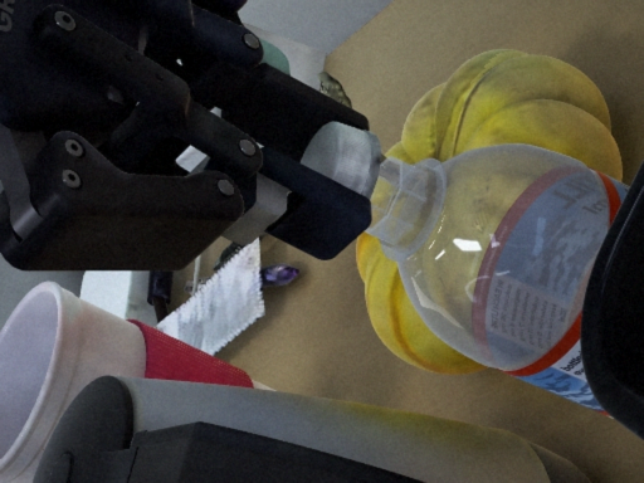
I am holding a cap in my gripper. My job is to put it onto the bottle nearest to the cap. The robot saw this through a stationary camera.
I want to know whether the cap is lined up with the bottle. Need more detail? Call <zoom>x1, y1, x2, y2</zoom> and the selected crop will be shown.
<zoom>270, 100, 440, 270</zoom>
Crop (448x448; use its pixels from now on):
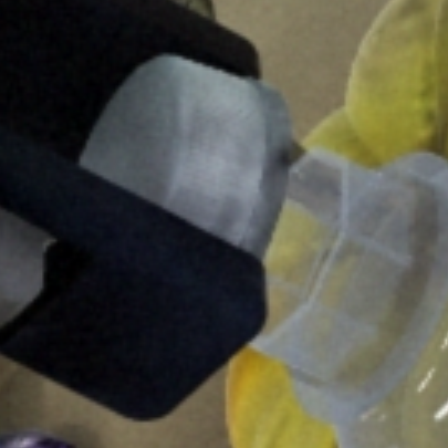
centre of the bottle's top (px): [288, 247]
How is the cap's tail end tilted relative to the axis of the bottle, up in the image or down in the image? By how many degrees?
down, 4 degrees
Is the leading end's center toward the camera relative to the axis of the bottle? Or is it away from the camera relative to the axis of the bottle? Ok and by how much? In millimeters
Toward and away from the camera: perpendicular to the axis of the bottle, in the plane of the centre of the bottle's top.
away, 1 mm
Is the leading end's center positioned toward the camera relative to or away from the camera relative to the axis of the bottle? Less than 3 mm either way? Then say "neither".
neither
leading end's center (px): [223, 216]
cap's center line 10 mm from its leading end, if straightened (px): [143, 179]
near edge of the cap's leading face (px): [272, 238]
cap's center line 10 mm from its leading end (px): [139, 185]
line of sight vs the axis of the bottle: 65 degrees
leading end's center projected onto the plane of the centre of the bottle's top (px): [286, 244]
